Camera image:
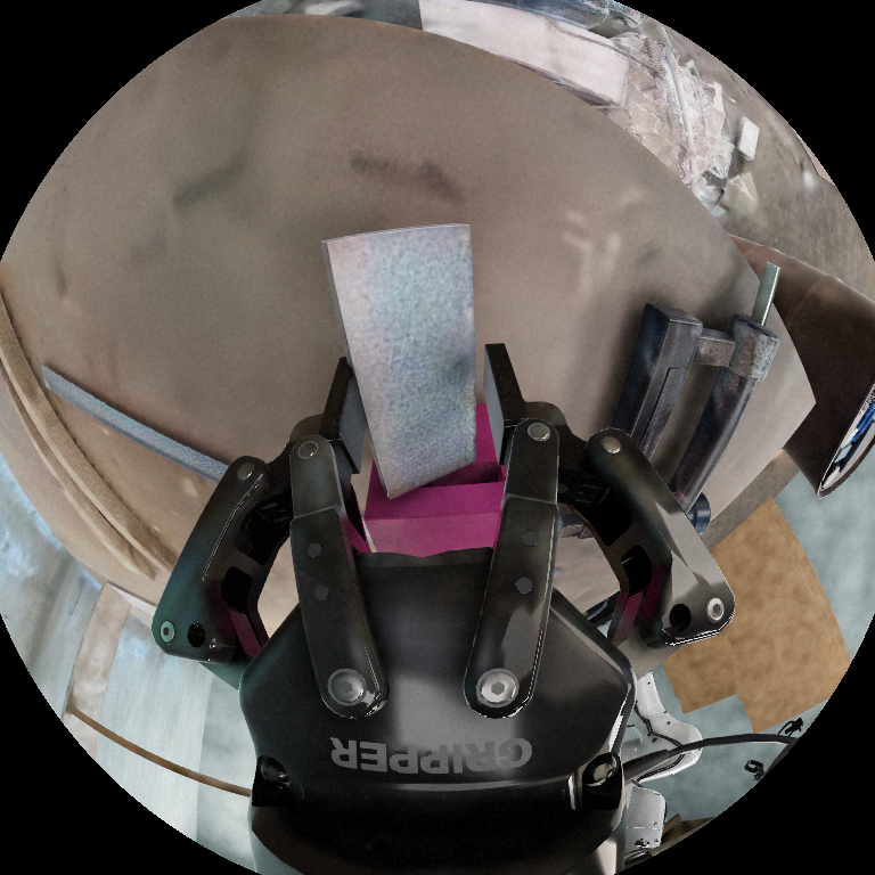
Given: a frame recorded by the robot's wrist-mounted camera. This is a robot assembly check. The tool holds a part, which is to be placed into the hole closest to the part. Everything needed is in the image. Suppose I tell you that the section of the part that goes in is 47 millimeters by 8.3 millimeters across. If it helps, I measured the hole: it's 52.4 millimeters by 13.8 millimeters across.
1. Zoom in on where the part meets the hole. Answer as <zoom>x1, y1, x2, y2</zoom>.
<zoom>180, 110, 620, 550</zoom>
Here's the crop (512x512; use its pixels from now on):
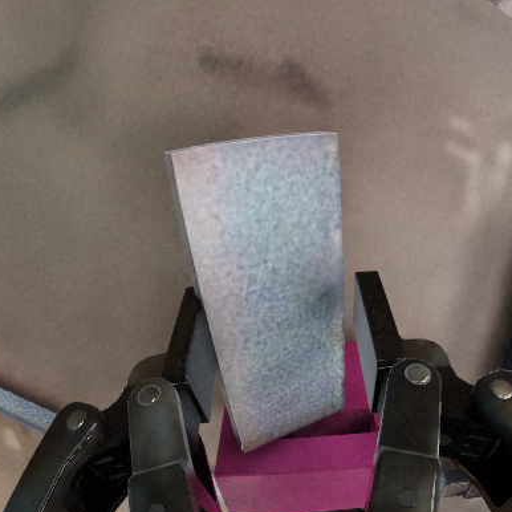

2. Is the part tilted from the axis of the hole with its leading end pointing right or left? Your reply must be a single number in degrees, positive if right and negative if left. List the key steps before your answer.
Leading end at [292, 424]
50 mm back along its center line: [278, 319]
If it were straight, that would be at [279, 319]
The difference has a component of 0.6 px left
At about 3.07 px/mm, that's 0.6 / 3.07 = 0.2 mm
Its rear end leans asin(0.2 / 50) = 0° that way
So: 0

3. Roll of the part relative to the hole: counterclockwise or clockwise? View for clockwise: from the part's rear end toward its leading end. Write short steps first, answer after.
Across its leading end, its midline runs from [240, 447] to [340, 402]
Matched to the hole, that would run from [236, 428] to [349, 420]
So it's rolled about 27° counterclockwise
So: Counterclockwise

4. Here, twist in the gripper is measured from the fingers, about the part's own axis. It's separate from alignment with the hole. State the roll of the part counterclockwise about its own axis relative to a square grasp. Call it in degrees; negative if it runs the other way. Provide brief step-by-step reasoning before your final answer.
Across its leading end, its midline runs from [240, 447] to [340, 402]
Square in the fingers, that would run from [236, 428] to [349, 420]
So it's rolled about 27° counterclockwise
So: +27

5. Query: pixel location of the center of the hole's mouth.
[311, 424]

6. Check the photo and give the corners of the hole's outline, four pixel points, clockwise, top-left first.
[249, 416], [372, 408], [377, 431], [247, 441]

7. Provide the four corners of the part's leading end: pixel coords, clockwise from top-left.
[236, 441], [334, 397], [345, 408], [244, 454]

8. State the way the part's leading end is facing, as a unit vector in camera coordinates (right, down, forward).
[0.07, 0.76, 0.65]

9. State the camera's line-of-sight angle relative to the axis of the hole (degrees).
43°

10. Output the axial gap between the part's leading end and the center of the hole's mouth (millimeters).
1.0 mm

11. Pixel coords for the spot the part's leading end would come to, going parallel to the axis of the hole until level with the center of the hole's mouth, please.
[292, 426]
